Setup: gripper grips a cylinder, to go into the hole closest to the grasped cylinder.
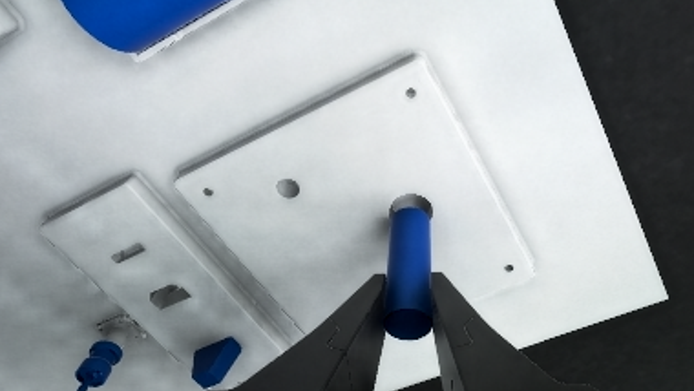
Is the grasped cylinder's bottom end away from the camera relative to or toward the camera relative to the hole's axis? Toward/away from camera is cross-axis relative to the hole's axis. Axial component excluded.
Away

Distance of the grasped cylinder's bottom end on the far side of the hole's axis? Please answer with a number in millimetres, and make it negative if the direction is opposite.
4

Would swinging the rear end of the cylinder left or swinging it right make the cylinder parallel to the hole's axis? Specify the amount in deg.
0°

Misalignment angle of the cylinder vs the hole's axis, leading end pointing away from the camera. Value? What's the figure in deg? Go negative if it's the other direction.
-5

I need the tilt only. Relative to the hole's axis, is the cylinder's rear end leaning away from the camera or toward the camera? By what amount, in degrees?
Away, 5°
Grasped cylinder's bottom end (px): [410, 221]
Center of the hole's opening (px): [411, 212]
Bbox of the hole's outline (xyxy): [389, 194, 432, 229]
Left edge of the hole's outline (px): [389, 212]
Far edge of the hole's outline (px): [410, 229]
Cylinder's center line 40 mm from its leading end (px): [408, 302]
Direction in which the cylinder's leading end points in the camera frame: [0.02, -0.54, 0.84]
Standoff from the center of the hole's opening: 1 mm
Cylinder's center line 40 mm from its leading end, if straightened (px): [409, 294]
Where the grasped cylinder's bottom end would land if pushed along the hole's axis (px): [410, 219]
